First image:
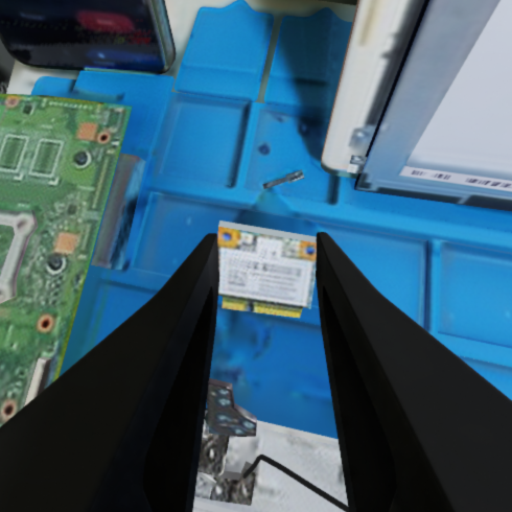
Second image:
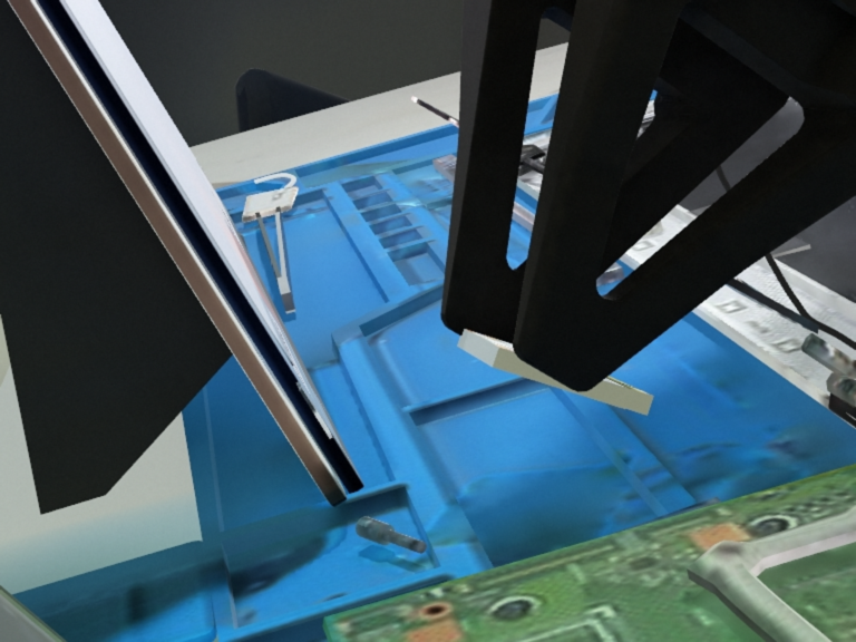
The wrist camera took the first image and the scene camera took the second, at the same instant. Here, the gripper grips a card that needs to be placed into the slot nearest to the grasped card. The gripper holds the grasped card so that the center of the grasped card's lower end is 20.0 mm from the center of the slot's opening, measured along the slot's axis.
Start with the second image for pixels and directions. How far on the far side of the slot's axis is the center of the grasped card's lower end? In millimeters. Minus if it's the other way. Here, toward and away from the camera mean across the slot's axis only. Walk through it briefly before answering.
Leading end at (547, 379), slot at (545, 488)
Gap along the axis ≈ 20.0 mm
Pushed straight in, it lands at (571, 484)
Its miss has a component of 2.1 px nearer to the camera
Scale that way ≈ 2.38 px/mm
Offset = 2.1 / 2.38 = 0.9 mm
Answer: -0.9
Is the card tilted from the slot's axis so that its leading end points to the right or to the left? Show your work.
Leading end at (547, 379)
10 mm back along its center line: (566, 324)
If it were straight, that would be at (535, 325)
The difference has a component of 31.0 px to the right
At about 5.91 px/mm, that's 31.0 / 5.91 = 5.2 mm
Its back end leans asin(5.2 / 10) = 31° that way, so its leading end points to the left
Answer: Left
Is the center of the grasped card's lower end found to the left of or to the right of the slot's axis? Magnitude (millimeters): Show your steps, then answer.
Leading end at (547, 379), slot at (545, 488)
Gap along the axis ≈ 20.0 mm
Pushed straight in, it lands at (571, 484)
Its miss has a component of 26.4 px to the right
Scale that way ≈ 5.73 px/mm
Offset = 26.4 / 5.73 = 4.6 mm
Answer: Right, 4.6 mm
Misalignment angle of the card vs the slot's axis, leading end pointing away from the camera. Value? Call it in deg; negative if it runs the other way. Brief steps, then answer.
If it were straight, the card would be seen about 69° from end-on
It's seen about 87° from end-on
Its back end leans 87 - 69 = 18° further from the camera, so its leading end points nearer to the camera
Answer: -18
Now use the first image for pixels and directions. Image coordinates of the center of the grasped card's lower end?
(265, 267)
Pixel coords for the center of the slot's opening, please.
(275, 254)
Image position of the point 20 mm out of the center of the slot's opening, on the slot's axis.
(272, 254)
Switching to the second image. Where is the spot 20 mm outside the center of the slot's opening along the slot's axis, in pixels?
(520, 384)
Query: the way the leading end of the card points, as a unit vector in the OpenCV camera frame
[-0.32, 0.95, 0.04]
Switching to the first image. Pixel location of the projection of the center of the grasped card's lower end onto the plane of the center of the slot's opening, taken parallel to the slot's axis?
(269, 266)
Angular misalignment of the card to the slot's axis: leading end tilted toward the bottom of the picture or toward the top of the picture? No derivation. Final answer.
Up
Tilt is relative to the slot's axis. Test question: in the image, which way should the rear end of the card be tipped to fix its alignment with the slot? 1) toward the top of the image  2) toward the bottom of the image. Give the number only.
1
